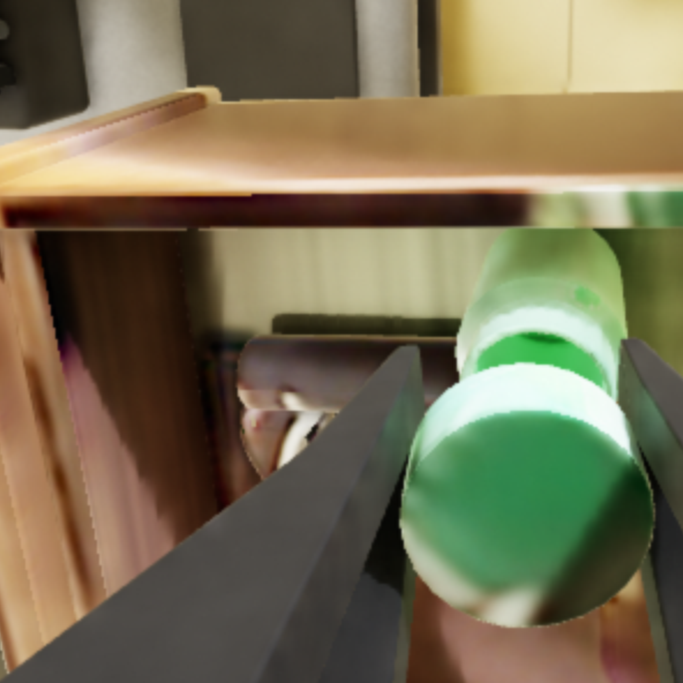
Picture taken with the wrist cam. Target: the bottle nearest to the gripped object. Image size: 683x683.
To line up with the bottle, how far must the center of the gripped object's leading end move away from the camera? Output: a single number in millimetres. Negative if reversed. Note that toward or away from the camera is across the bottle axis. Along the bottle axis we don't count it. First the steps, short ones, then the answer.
Leading end at (524, 465), bottle at (536, 398)
Gap along the axis ≈ 21.4 mm
Pushed straight on, it lands at (535, 379)
Its miss has a component of 18.7 px toward the camera
Scale that way ≈ 5.72 px/mm
Offset = 18.7 / 5.72 = 3.3 mm
Final answer: 3.3
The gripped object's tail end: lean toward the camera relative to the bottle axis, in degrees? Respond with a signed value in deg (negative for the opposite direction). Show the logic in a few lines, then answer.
Leading end at (524, 465)
10 mm back along its center line: (527, 518)
If it were straight, that would be at (517, 519)
The difference has a component of 2.0 px toward the camera
At about 7.3 px/mm, that's 2.0 / 7.3 = 0.3 mm
Its tail end leans asin(0.3 / 10) = 2° that way, so its leading end points away from the camera
Final answer: 2
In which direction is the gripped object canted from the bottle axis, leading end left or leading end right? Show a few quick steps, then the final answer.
Leading end at (524, 465)
10 mm back along its center line: (527, 518)
If it were straight, that would be at (517, 519)
The difference has a component of 10.0 px right
At about 8.64 px/mm, that's 10.0 / 8.64 = 1.2 mm
Its tail end leans asin(1.2 / 10) = 7° that way, so its leading end points left
Final answer: left
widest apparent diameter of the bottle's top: 161 px
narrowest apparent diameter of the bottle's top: 141 px
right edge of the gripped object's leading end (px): (637, 476)
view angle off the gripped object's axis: 35 deg
